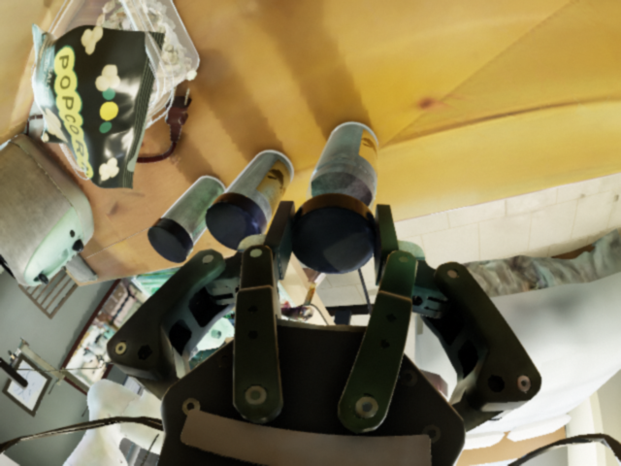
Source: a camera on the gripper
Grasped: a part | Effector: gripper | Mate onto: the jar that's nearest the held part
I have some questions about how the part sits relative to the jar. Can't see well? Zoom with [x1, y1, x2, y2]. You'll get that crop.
[250, 120, 420, 290]
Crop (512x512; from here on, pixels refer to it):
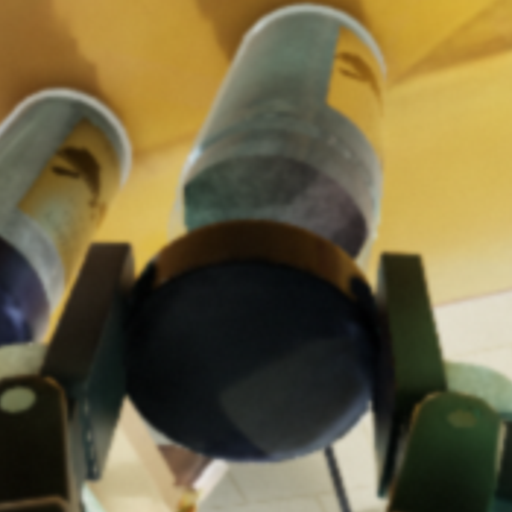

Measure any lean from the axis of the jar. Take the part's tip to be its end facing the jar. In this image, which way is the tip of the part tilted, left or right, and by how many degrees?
Left, 7 degrees

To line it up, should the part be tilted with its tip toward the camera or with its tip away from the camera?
Tilt it 2° with its tip toward the camera.

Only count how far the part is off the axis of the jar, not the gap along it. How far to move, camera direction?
5.2 mm toward the camera.

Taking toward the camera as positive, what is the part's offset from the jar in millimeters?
-5.2 mm
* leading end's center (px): (252, 326)
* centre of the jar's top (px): (273, 223)
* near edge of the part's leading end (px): (278, 220)
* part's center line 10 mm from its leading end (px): (250, 363)
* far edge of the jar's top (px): (256, 294)
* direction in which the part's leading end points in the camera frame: [0.10, -0.63, 0.77]
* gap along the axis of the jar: 26.2 mm
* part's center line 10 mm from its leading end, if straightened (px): (243, 363)
